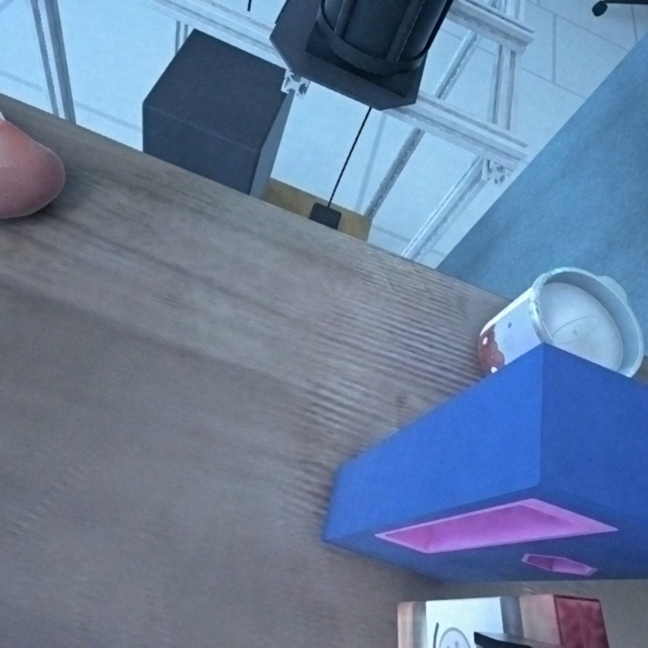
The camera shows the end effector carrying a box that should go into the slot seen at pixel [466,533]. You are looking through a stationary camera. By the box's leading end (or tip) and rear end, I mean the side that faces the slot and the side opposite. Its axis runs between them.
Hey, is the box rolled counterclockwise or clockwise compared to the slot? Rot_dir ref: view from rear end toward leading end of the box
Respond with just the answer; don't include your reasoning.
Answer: clockwise
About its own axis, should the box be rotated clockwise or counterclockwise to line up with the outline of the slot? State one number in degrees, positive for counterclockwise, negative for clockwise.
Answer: +5
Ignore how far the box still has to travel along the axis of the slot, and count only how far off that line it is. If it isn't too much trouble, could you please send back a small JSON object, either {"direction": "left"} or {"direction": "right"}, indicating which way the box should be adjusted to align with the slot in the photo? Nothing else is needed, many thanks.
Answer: {"direction": "left"}
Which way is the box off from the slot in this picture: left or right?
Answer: right
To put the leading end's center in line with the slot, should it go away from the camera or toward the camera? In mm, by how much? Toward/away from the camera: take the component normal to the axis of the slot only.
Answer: 15.8 mm toward
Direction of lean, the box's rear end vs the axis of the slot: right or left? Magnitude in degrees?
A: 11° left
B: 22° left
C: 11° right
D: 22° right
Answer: C
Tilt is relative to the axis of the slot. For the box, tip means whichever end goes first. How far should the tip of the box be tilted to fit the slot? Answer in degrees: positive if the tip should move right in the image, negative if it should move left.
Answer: +11°
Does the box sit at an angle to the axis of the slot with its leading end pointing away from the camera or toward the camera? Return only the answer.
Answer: toward
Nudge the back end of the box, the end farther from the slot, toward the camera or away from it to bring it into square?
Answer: Toward the camera
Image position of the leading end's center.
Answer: (479, 600)
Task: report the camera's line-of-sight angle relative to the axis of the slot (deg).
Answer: 77
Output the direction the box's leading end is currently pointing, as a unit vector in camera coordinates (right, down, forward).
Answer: [0.05, -0.85, 0.52]
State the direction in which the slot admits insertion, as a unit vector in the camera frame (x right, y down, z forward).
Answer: [0.25, -0.82, 0.51]
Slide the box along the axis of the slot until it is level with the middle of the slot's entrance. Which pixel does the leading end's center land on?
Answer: (484, 548)
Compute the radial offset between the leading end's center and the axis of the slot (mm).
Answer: 16.8
